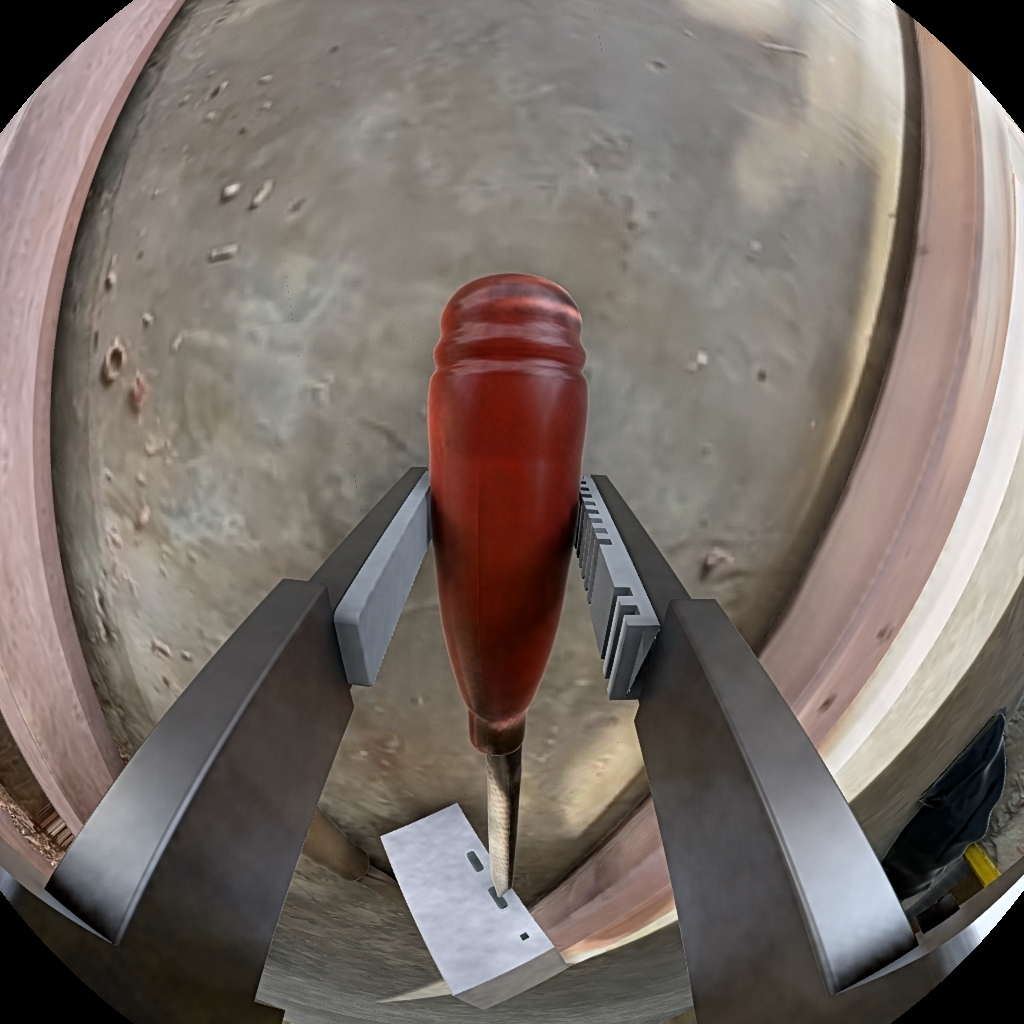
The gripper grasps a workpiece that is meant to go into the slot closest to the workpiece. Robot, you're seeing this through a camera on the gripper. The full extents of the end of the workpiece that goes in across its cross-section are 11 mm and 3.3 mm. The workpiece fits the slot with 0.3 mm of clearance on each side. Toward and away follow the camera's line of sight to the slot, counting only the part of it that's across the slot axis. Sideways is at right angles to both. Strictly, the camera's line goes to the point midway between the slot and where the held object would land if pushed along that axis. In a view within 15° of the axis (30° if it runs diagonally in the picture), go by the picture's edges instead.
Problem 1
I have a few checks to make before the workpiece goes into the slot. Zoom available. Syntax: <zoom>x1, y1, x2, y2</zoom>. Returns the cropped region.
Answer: <zoom>450, 850, 550, 950</zoom>
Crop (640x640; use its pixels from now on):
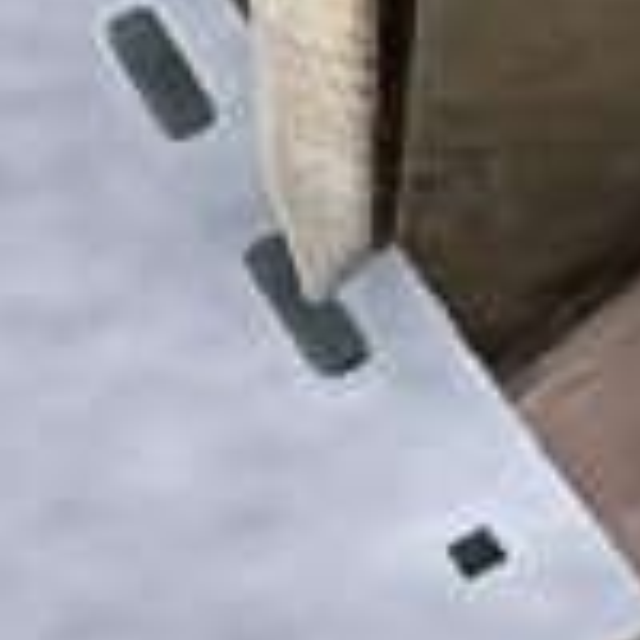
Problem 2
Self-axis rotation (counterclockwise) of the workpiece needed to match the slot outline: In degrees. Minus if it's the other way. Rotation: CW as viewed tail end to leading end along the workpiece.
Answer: -12
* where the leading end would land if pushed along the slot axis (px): (331, 301)
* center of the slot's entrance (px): (306, 303)
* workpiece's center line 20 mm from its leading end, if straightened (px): (240, 168)
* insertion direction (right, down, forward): [0.21, 0.93, 0.29]
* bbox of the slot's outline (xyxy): [244, 231, 369, 377]
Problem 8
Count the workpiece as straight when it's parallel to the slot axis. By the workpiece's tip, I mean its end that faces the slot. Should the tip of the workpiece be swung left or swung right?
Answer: It should be swung right.
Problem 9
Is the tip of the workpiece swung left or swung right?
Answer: It's swung left.
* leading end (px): (325, 292)
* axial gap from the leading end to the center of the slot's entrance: 0.17 cm
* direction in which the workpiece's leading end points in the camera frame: [-0.03, 0.98, 0.19]
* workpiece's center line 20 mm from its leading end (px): (330, 134)
